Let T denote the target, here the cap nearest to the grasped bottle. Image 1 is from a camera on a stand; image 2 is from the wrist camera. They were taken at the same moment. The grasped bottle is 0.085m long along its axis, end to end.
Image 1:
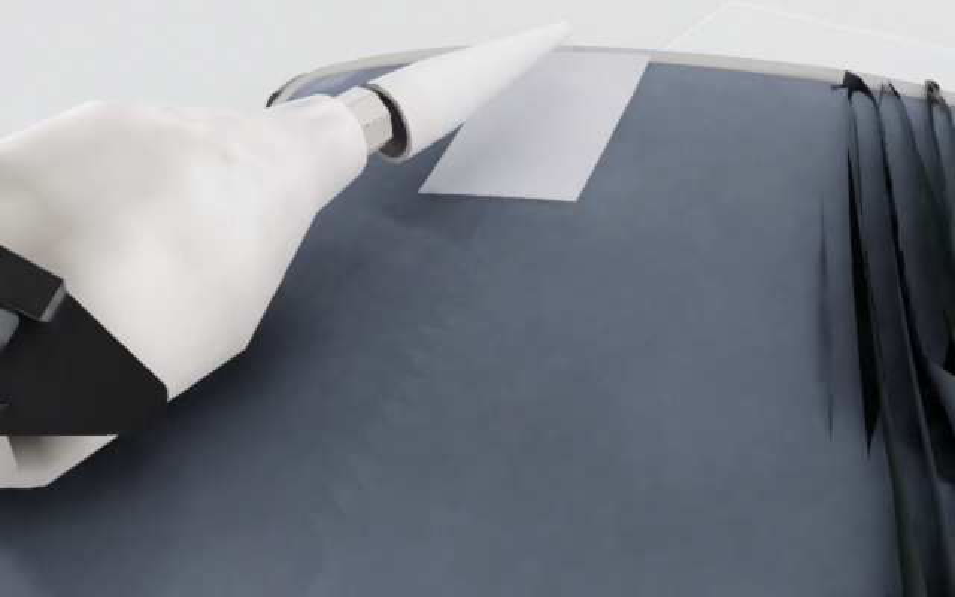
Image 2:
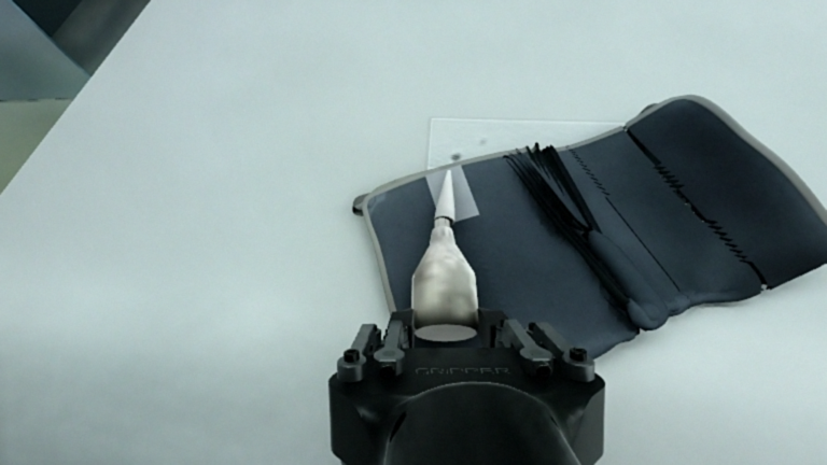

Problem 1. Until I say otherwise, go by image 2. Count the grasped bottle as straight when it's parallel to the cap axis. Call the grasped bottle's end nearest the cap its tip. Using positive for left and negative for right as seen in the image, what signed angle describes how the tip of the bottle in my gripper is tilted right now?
6°
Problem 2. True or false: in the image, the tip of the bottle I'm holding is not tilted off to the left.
False
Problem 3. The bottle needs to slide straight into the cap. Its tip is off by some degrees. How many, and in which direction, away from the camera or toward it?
2 degrees, away from the camera.
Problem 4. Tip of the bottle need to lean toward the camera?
Yes
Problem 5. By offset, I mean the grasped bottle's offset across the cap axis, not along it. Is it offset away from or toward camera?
Toward
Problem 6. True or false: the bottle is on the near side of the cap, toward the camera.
True
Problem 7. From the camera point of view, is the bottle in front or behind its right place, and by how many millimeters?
In front, 1 mm
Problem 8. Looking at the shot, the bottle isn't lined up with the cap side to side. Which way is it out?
Left
